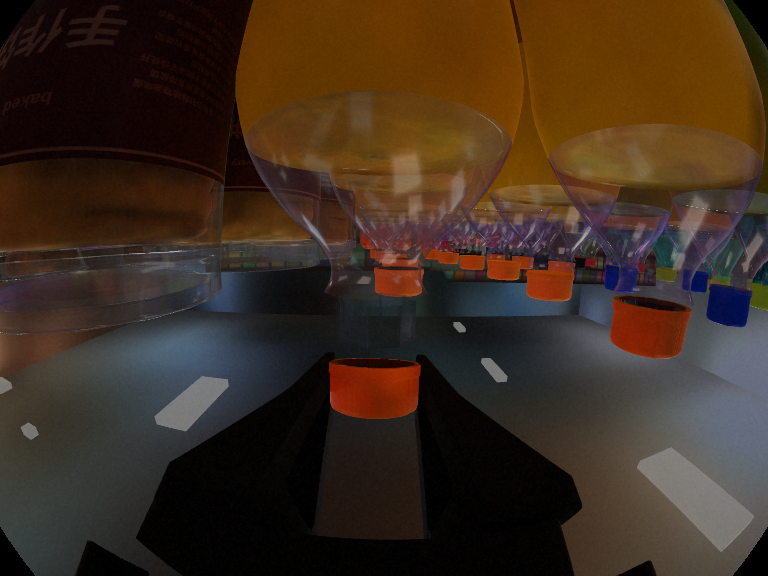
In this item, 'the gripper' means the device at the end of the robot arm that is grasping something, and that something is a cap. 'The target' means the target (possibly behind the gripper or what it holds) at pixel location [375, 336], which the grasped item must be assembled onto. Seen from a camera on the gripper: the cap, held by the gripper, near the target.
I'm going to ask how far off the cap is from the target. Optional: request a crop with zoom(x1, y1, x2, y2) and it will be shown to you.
zoom(310, 300, 460, 450)
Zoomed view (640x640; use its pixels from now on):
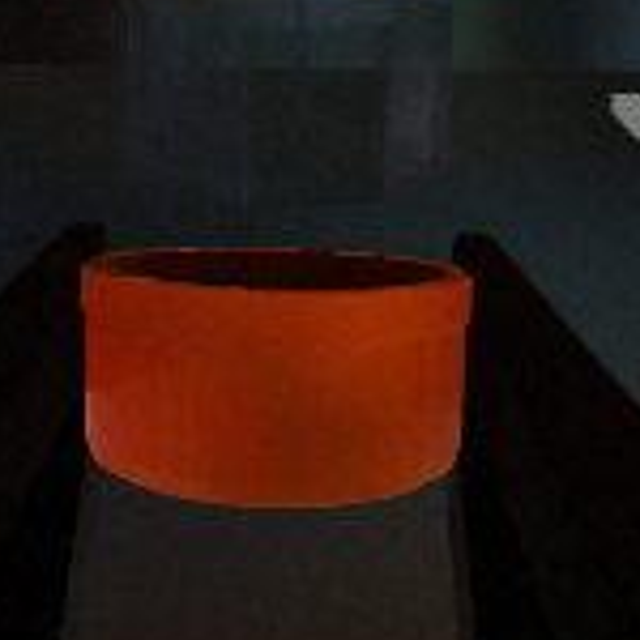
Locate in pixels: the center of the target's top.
(277, 155)
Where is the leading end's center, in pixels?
(277, 267)
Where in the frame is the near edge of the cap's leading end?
(278, 293)
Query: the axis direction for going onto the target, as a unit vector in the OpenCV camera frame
[0.02, -0.99, -0.15]
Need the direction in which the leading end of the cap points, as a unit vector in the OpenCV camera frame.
[0.03, -0.99, 0.13]
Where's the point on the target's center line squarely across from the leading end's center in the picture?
(276, 269)
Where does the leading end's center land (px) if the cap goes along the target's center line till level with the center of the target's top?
(278, 154)
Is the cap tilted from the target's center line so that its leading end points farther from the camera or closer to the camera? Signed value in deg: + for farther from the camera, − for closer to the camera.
16.0
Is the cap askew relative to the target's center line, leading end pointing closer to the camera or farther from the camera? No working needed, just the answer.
farther
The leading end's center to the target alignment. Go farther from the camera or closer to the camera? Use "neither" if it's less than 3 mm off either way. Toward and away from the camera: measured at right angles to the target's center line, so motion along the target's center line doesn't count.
neither
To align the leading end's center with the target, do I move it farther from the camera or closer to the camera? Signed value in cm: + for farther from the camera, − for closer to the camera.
-0.03
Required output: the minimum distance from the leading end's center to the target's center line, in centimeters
0.03 cm
